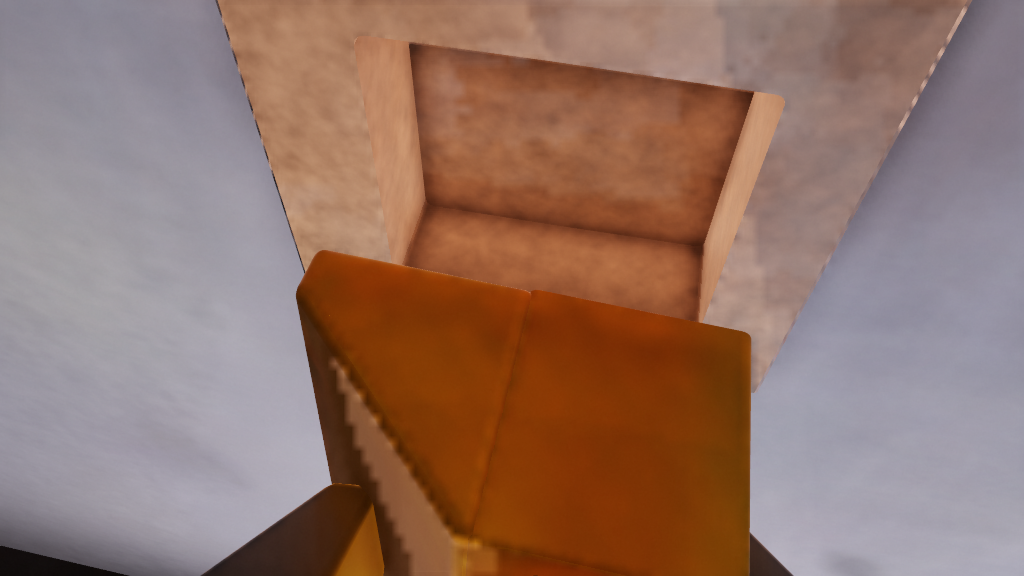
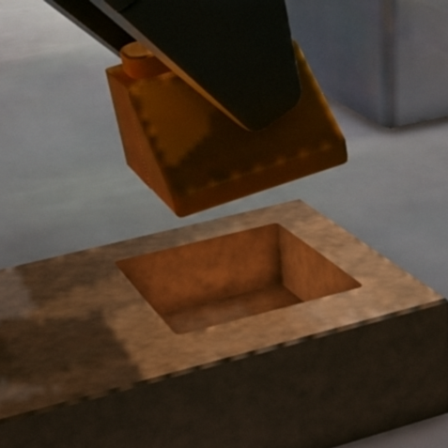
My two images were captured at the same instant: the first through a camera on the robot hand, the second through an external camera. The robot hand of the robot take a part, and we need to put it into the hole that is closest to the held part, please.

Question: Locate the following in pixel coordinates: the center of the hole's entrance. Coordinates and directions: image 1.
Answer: [551, 211]

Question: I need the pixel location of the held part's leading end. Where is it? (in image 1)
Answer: [513, 410]

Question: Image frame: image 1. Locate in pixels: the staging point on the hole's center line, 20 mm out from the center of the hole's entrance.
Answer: [512, 384]

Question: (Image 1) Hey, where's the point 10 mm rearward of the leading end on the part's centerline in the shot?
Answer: [487, 516]

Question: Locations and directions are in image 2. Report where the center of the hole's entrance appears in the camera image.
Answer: [232, 273]

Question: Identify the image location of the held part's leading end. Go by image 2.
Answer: [232, 163]

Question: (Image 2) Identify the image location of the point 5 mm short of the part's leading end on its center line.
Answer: [227, 138]

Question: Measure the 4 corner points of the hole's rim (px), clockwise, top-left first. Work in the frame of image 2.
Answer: [112, 262], [278, 222], [364, 286], [176, 335]

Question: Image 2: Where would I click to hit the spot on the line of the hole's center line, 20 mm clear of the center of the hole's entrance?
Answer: [223, 173]

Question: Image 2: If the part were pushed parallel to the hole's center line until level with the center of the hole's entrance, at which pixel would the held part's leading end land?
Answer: [240, 270]

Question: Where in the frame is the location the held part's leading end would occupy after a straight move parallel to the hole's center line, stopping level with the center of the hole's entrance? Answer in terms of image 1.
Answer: [554, 224]

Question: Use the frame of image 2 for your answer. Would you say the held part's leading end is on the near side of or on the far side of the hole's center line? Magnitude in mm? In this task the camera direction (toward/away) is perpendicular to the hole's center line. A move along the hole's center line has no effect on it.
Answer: Far side, 1 mm

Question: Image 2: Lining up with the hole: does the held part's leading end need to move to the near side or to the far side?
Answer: Near side

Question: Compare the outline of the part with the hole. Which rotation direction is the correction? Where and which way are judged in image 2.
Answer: Counterclockwise

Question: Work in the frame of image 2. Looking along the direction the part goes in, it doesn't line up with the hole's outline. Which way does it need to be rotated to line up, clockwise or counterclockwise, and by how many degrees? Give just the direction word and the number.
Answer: counterclockwise 2

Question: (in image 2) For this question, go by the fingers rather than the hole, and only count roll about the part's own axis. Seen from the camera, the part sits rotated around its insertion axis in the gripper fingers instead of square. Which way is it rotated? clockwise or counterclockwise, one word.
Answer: clockwise

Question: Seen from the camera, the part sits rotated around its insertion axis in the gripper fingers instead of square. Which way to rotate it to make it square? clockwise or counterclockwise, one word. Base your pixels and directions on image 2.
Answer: counterclockwise

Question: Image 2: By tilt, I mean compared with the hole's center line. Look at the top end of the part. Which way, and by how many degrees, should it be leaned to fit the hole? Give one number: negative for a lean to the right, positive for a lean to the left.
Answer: -6°

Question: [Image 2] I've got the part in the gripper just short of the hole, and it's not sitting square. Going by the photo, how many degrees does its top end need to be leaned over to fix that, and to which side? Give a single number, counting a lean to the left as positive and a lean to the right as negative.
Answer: -6°

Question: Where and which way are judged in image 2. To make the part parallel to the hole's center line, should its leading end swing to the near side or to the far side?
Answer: Near side

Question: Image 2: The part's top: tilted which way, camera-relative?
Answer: Toward the camera.

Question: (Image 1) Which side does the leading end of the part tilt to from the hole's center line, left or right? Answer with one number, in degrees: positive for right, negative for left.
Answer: 1

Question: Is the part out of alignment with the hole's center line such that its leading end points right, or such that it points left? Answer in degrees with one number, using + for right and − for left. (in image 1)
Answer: 1

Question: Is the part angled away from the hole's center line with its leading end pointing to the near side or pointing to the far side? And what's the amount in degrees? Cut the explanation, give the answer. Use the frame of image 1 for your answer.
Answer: Far side, 6°
